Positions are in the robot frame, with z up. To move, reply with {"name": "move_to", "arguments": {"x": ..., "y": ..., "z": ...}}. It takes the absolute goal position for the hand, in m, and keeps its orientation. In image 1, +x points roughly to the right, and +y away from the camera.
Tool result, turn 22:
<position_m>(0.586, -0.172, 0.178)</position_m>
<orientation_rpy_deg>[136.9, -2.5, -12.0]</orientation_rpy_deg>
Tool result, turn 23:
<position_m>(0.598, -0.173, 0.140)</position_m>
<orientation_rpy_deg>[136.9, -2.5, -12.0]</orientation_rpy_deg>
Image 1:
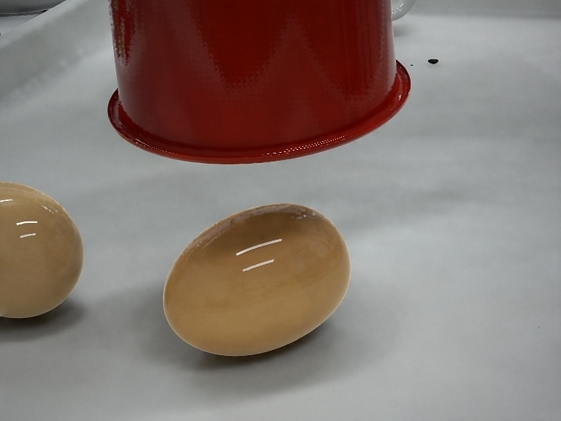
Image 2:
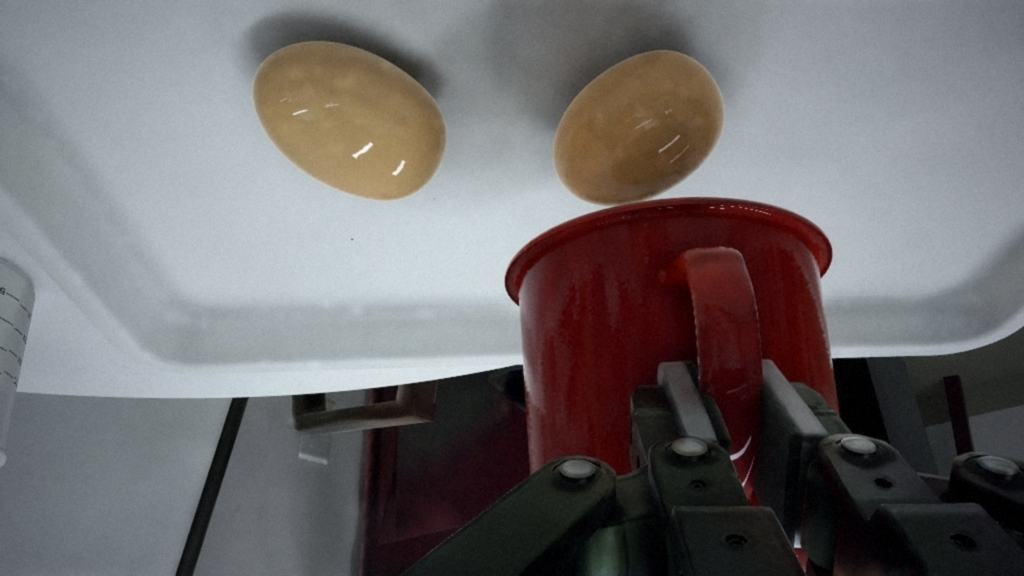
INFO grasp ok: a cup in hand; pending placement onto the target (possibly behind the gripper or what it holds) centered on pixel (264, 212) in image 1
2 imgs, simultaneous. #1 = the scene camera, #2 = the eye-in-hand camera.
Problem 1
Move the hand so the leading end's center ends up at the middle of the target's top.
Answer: {"name": "move_to", "arguments": {"x": 0.598, "y": -0.177, "z": 0.105}}

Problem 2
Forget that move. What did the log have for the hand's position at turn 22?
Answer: (0.586, -0.172, 0.178)
